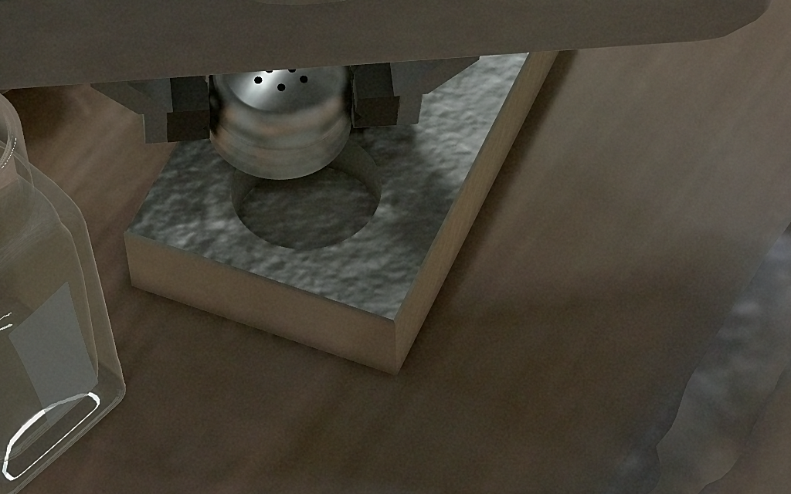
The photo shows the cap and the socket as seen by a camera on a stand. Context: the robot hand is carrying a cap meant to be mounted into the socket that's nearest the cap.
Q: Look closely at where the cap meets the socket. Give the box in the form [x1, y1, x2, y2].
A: [50, 0, 510, 460]
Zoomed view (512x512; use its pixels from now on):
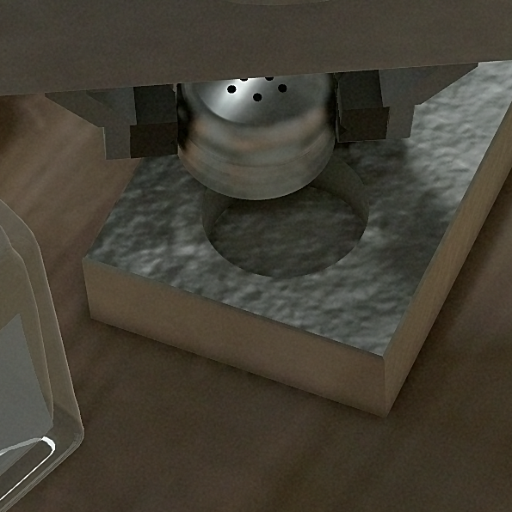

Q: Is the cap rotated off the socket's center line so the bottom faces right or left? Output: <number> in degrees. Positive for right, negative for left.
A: -4

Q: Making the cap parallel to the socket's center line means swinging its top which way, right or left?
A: left

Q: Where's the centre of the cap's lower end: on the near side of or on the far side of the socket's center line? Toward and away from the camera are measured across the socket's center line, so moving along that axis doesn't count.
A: far side

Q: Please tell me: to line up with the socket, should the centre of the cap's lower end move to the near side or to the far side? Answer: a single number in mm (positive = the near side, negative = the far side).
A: +18.4

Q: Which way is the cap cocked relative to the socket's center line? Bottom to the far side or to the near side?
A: far side

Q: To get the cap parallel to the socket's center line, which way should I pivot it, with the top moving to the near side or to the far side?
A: far side

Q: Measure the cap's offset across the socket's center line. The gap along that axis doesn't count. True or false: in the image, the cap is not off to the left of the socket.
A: False
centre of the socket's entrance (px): (285, 209)
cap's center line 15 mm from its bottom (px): (255, 89)
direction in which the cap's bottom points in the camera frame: [-0.05, 0.54, 0.84]
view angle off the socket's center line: 37°
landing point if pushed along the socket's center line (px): (255, 140)
